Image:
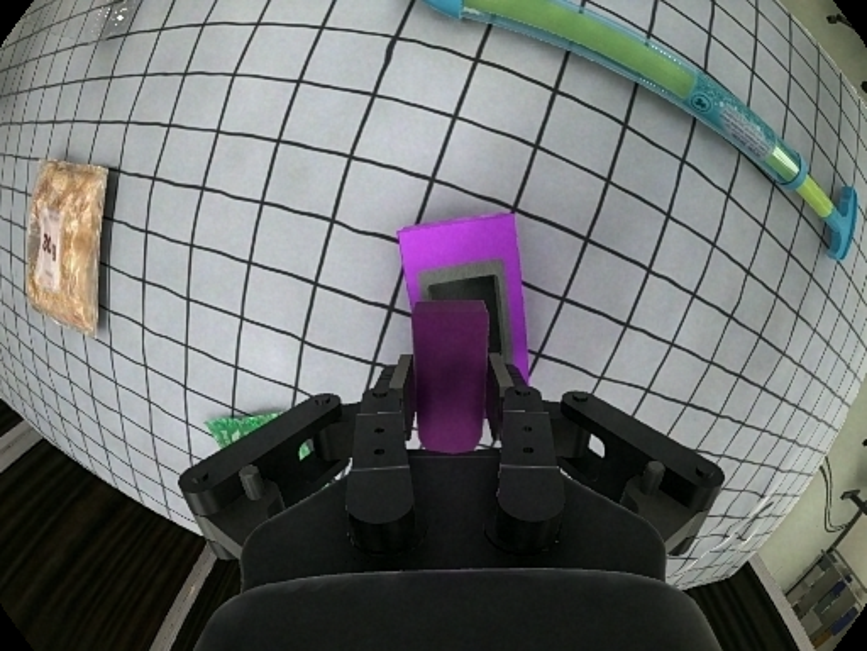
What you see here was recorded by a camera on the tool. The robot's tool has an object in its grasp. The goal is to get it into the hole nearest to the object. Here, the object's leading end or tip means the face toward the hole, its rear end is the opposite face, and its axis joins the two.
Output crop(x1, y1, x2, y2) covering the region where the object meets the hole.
crop(240, 250, 520, 530)
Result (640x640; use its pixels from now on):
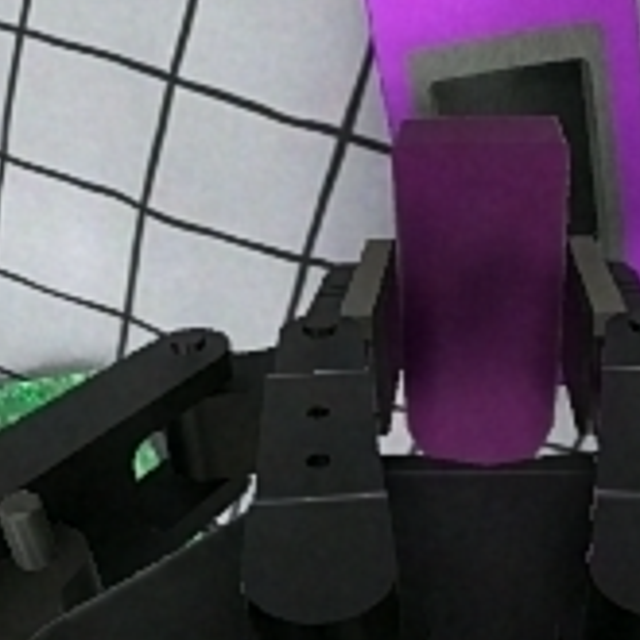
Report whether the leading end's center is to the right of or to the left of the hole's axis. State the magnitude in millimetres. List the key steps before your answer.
Leading end at (478, 260), hole at (528, 216)
Gap along the axis ≈ 6.9 mm
Pushed straight in, it lands at (477, 246)
Its miss has a component of 53.8 px left
Scale that way ≈ 4.71 px/mm
Offset = 53.8 / 4.71 = 11.4 mm
So: 11.4 mm left
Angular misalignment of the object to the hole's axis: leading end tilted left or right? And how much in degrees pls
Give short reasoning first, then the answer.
Leading end at (478, 260)
30 mm back along its center line: (480, 335)
If it were straight, that would be at (481, 332)
The difference has a component of 1.7 px left
At about 5.79 px/mm, that's 1.7 / 5.79 = 0.3 mm
Its rear end leans asin(0.3 / 30) = 1° that way, so its leading end points right
So: 1 deg right
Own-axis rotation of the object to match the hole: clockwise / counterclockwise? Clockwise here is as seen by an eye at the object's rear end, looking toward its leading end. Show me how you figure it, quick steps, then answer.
Across its leading end, its midline runs from (403, 260) to (553, 259)
Matched to the hole, that would run from (404, 269) to (553, 249)
So it's rolled about 8° clockwise
So: counterclockwise
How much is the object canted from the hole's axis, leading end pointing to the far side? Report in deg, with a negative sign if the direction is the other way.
-1
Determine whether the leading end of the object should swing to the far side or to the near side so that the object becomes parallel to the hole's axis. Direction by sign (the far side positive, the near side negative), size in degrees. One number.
1
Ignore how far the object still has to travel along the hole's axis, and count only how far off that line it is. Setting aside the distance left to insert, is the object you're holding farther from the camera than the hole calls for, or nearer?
Farther
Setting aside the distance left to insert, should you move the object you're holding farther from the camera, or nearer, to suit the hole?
Nearer
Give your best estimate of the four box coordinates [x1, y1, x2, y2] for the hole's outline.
[426, 56, 616, 355]
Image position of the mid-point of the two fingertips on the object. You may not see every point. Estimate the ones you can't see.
(481, 298)
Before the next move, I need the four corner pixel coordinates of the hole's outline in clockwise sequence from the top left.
(426, 80), (589, 56), (616, 335), (473, 355)
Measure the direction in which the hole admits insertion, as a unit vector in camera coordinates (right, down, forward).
[0.02, -0.32, 0.95]
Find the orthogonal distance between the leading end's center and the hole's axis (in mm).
12.7
